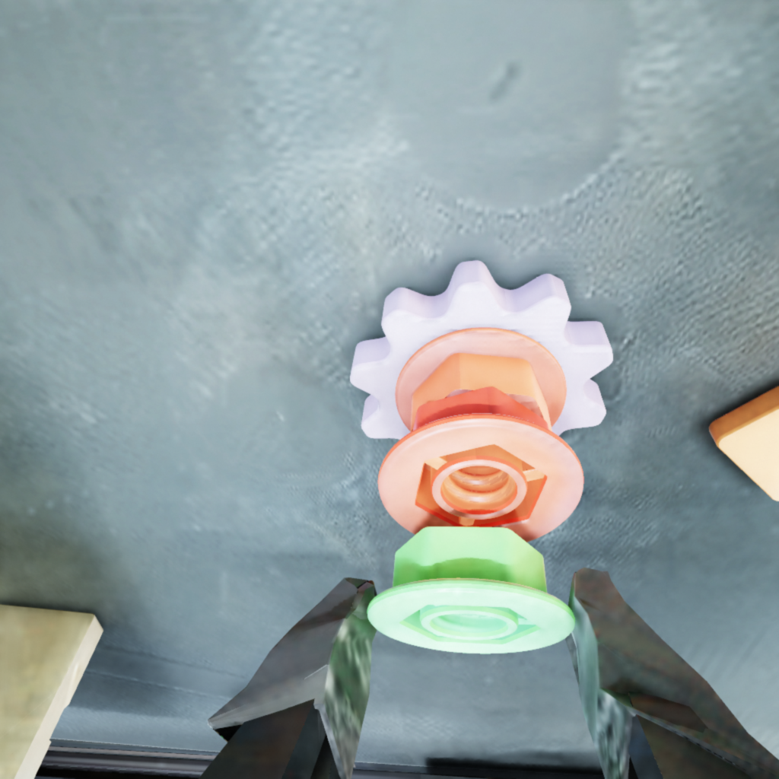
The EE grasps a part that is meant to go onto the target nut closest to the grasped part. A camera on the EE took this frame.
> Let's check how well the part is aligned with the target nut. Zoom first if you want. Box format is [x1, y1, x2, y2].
[280, 360, 620, 700]
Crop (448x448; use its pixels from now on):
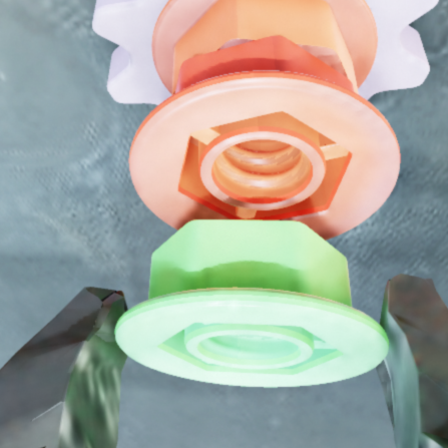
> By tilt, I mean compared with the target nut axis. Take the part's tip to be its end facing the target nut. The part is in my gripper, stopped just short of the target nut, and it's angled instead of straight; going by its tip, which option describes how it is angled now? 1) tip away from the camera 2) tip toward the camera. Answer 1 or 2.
2
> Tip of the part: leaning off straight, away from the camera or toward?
Toward
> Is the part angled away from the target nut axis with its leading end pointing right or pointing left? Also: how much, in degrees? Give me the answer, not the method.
right, 2°
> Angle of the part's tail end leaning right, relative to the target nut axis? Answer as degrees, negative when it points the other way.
-2
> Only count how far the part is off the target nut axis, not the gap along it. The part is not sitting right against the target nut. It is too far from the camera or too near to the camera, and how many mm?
Too far from the camera, by 13.2 mm.
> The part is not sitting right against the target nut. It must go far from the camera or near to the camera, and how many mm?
Near to the camera, by 13.2 mm.
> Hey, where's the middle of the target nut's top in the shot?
(262, 176)
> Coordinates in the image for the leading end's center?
(247, 257)
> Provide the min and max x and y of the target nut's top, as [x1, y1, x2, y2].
[130, 80, 401, 253]
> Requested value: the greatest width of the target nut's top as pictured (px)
272 px
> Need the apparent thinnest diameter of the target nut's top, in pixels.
172 px
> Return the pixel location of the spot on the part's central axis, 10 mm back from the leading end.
(248, 331)
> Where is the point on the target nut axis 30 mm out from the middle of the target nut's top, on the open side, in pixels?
(276, 417)
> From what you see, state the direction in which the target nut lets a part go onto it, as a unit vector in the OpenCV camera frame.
[0.07, -0.65, 0.76]
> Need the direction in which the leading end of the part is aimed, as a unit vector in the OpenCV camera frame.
[0.08, -0.78, 0.63]
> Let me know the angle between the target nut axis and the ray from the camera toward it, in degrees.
51°
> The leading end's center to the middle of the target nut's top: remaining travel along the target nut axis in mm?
3.3 mm
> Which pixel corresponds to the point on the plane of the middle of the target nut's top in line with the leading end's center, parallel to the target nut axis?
(246, 236)
